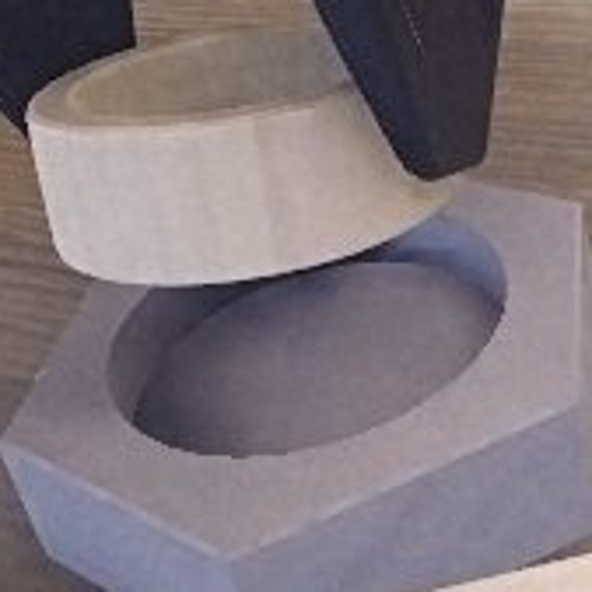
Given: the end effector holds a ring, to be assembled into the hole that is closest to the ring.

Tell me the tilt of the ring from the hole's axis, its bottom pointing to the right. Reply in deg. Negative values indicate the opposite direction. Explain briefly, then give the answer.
Bottom at (259, 200)
10 mm back along its center line: (243, 109)
If it were straight, that would be at (234, 116)
The difference has a component of 10.8 px to the right
At about 9.88 px/mm, that's 10.8 / 9.88 = 1.1 mm
Its tail end leans asin(1.1 / 10) = 6° that way, so its bottom points to the left
So: -6
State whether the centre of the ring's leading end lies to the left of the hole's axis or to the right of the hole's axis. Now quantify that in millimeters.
1.1 mm left
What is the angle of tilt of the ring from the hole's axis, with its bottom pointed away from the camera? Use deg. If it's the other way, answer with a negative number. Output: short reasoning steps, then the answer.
Bottom at (259, 200)
10 mm back along its center line: (243, 109)
If it were straight, that would be at (234, 116)
The difference has a component of 6.2 px further from the camera
At about 4.01 px/mm, that's 6.2 / 4.01 = 1.5 mm
Its tail end leans asin(1.5 / 10) = 9° that way, so its bottom points nearer to the camera
So: -9
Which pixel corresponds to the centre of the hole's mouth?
(305, 313)
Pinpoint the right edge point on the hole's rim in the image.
(497, 251)
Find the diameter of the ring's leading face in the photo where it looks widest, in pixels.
410
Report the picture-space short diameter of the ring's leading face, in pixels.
134
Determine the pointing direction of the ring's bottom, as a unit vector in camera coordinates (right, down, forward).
[0.15, 0.95, 0.26]
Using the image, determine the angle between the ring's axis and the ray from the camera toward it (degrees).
71
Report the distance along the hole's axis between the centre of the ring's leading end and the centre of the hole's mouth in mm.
16.4 mm
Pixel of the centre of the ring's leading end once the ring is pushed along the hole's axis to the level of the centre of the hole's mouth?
(298, 326)
